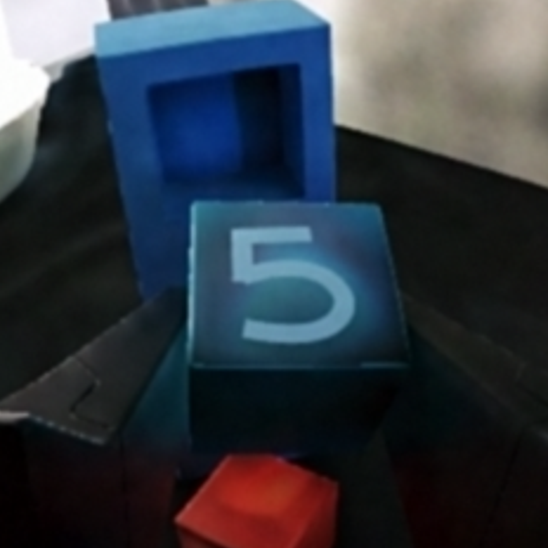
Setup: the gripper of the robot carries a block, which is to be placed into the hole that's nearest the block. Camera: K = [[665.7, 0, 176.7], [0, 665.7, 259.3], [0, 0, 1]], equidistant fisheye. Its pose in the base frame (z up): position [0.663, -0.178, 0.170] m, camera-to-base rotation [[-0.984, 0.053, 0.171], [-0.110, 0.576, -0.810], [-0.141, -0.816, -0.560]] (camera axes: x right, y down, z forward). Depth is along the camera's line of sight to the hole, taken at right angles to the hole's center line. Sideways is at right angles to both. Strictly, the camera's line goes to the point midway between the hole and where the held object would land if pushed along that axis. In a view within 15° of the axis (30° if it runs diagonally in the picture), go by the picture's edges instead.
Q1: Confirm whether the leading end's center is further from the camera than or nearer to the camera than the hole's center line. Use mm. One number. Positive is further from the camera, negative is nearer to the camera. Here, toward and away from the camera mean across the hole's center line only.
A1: 6.6

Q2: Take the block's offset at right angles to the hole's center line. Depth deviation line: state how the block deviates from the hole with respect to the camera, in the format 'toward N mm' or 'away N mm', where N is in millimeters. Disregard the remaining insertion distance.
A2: away 6.6 mm

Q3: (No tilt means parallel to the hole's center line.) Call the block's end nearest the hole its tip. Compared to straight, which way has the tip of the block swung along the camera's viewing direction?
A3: Toward the camera

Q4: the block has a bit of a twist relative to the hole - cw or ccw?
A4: cw

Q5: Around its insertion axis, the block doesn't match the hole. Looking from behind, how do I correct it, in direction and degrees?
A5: Counter-clockwise by 5°

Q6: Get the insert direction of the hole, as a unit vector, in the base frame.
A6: [0.24, -0.97, 0.00]

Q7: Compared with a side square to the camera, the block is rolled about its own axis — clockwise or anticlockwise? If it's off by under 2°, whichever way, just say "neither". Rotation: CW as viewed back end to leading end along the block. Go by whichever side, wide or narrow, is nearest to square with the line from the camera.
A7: Clockwise

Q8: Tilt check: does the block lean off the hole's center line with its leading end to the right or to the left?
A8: Right

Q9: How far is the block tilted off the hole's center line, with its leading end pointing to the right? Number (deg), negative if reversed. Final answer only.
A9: 16

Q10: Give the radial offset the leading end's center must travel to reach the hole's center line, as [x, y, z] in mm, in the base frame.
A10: [0.5, 0.1, 6.7]

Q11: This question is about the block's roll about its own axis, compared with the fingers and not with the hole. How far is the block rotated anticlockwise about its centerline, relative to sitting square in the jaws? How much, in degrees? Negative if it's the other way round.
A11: -1
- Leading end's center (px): [278, 260]
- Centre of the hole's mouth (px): [230, 144]
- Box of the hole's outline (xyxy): [144, 62, 305, 221]
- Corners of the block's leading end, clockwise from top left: [192, 199], [379, 202], [347, 310], [192, 309]
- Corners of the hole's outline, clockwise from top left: [144, 85], [300, 62], [305, 197], [166, 221]
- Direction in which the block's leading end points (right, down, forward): [0.03, -0.77, 0.63]
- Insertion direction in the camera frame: [-0.13, -0.55, 0.83]
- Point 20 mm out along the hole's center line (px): [252, 186]
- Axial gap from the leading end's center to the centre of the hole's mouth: 35.5 mm
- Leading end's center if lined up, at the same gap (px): [273, 228]
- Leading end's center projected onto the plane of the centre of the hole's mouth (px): [236, 171]
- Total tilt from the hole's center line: 20°
